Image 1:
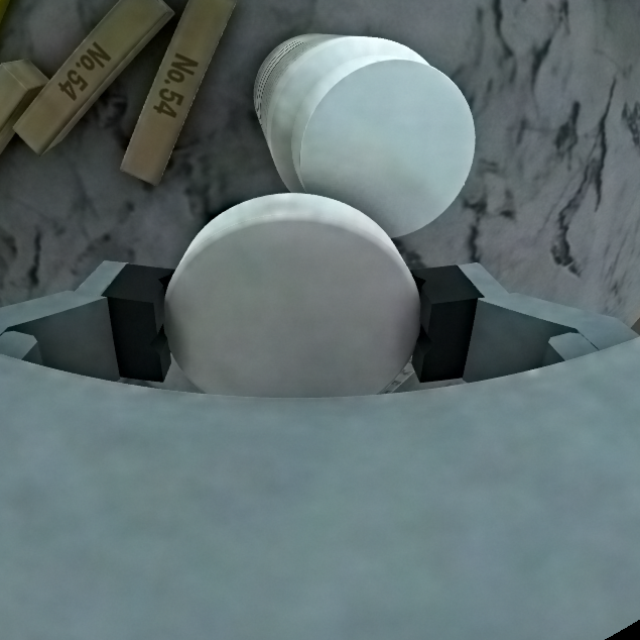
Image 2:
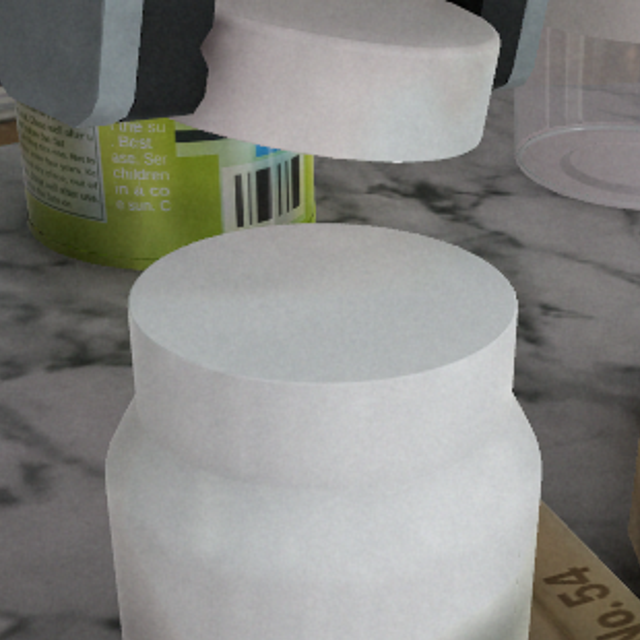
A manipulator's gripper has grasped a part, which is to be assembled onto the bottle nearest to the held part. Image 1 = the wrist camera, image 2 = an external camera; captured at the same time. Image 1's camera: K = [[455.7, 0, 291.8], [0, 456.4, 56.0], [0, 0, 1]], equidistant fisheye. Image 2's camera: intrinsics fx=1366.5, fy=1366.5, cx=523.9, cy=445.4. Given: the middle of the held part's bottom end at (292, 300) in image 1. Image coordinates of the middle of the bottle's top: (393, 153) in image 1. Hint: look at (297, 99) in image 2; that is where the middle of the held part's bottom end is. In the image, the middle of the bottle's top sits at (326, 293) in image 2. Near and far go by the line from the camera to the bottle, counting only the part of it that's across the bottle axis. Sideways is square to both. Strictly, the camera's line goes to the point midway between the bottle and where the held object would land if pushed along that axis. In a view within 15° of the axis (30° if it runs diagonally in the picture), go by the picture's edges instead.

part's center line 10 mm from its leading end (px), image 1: (292, 326)
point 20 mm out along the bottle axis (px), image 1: (433, 183)
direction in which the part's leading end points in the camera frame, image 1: [0.00, 0.02, 1.00]
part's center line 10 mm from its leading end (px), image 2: (308, 18)
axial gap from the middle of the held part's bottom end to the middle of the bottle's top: 10.2 mm
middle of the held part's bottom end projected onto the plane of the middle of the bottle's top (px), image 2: (298, 177)
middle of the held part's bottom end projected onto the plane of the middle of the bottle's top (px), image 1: (285, 275)
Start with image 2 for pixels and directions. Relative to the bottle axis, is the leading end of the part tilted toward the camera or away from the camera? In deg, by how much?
2° toward
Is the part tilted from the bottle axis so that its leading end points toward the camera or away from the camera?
toward
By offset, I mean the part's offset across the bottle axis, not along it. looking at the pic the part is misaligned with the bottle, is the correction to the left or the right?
to the right
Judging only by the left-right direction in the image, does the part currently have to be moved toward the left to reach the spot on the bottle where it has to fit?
No
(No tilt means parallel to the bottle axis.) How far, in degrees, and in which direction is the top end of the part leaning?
9° to the right
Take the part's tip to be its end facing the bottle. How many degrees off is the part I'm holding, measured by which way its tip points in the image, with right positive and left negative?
-9°
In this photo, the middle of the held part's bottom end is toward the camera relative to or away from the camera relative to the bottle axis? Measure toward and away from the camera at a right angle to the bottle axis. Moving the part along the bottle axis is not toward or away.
away
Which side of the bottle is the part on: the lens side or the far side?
the far side
